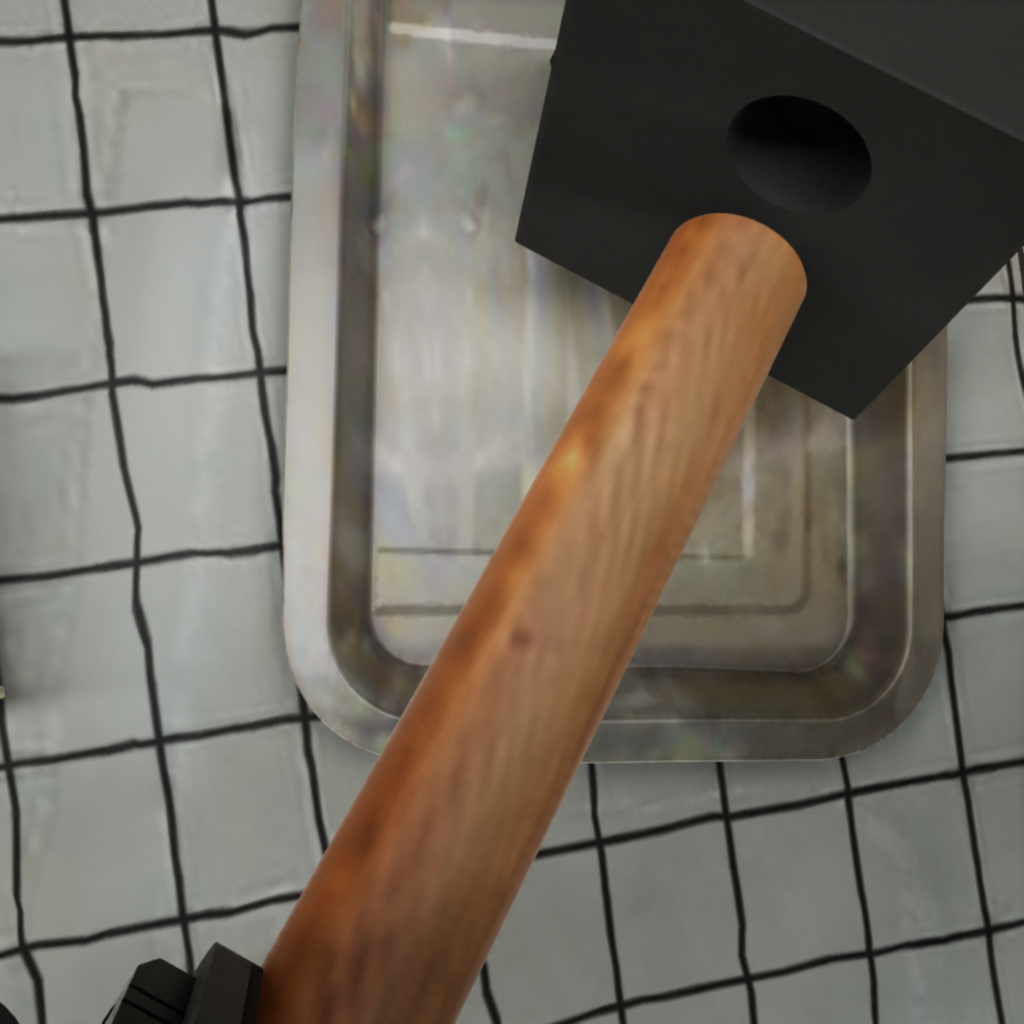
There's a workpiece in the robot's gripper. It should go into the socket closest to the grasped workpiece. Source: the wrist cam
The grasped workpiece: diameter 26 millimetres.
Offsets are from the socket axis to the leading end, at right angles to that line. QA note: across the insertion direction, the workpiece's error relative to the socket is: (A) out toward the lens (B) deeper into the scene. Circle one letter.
B
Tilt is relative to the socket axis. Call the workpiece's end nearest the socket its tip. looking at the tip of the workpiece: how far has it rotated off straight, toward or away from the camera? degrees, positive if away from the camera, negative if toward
+4°
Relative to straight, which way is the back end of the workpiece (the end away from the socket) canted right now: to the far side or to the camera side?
Camera side
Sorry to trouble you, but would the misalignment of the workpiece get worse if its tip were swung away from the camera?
Yes
